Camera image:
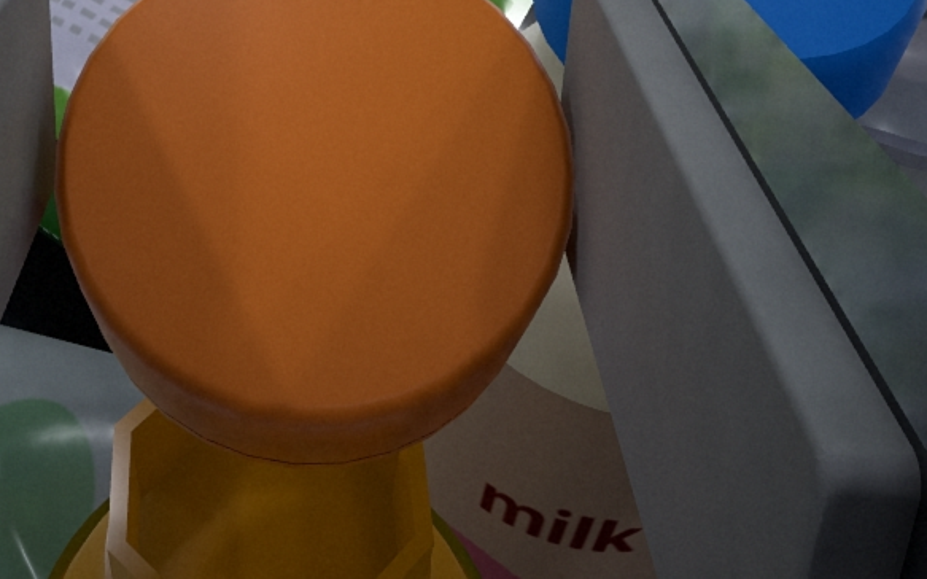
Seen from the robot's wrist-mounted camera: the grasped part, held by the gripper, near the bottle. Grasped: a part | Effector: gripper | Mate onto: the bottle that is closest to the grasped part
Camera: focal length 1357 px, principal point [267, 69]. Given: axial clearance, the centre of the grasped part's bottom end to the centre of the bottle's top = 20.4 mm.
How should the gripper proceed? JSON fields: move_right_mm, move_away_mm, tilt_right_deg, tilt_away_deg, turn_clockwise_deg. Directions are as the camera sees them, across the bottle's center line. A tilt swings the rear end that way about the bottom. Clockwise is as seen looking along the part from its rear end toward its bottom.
{"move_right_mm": -2.4, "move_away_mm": -9.0, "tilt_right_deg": 0, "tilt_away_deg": 19, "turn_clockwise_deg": 0}

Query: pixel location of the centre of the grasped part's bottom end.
[310, 239]

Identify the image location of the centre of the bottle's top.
[269, 482]

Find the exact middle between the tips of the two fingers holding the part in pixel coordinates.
[305, 71]

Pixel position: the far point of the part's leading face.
[316, 37]

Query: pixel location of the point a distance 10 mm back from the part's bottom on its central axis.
[312, 196]

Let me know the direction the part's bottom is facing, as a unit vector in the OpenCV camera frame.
[0.02, 0.40, 0.92]

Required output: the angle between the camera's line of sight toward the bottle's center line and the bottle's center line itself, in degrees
26

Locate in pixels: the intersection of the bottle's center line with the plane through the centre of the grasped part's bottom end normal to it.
[272, 345]

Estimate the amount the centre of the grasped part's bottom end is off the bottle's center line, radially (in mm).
9.3
